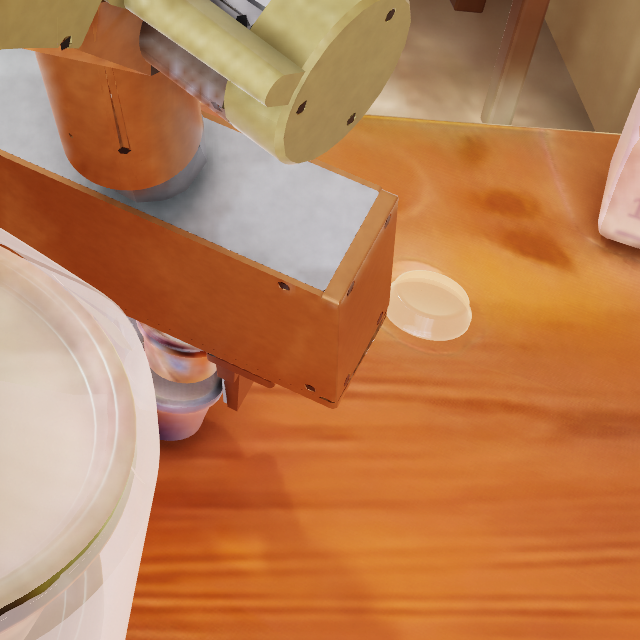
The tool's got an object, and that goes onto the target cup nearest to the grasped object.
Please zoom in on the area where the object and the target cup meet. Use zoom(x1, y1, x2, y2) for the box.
zoom(100, 280, 330, 510)
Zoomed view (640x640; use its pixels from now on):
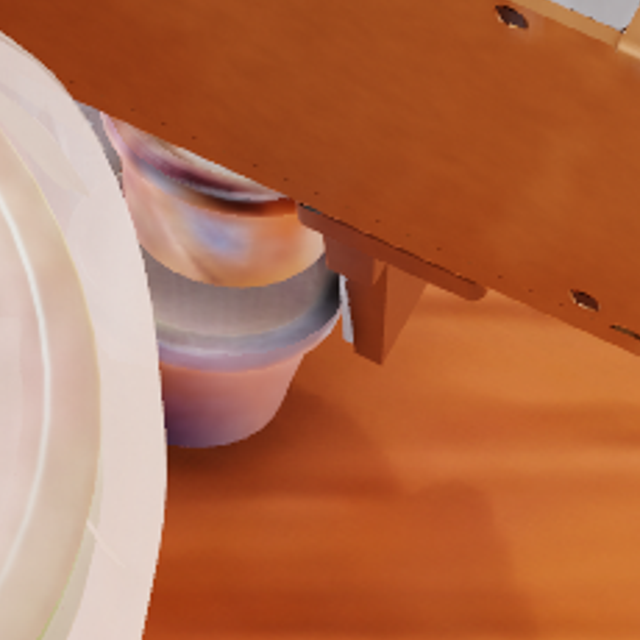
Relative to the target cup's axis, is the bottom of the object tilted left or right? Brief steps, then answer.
Bottom at (229, 215)
10 mm back along its center line: (237, 167)
If it were straight, that would be at (240, 163)
The difference has a component of 2.9 px left
At about 7.03 px/mm, that's 2.9 / 7.03 = 0.4 mm
Its top leans asin(0.4 / 10) = 2° that way, so its bottom points right
Answer: Right
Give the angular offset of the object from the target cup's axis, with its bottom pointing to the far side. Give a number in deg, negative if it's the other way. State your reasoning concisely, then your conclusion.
If it were straight, the object would be seen about 49° from end-on
It's seen about 44° from end-on
Its top leans 49 - 44 = 5° to the near side, so its bottom points to the far side
Answer: +5
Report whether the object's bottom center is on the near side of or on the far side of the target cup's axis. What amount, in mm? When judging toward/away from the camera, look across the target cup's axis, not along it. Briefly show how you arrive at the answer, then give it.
Bottom at (229, 215), target cup at (209, 250)
Gap along the axis ≈ 3.8 mm
Pushed straight on, it lands at (225, 234)
Its miss has a component of 19.1 px to the far side
Scale that way ≈ 4.56 px/mm
Offset = 19.1 / 4.56 = 4.2 mm
Answer: Far side, 4.2 mm
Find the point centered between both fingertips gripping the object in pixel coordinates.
(239, 240)
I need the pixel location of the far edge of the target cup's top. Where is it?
(229, 160)
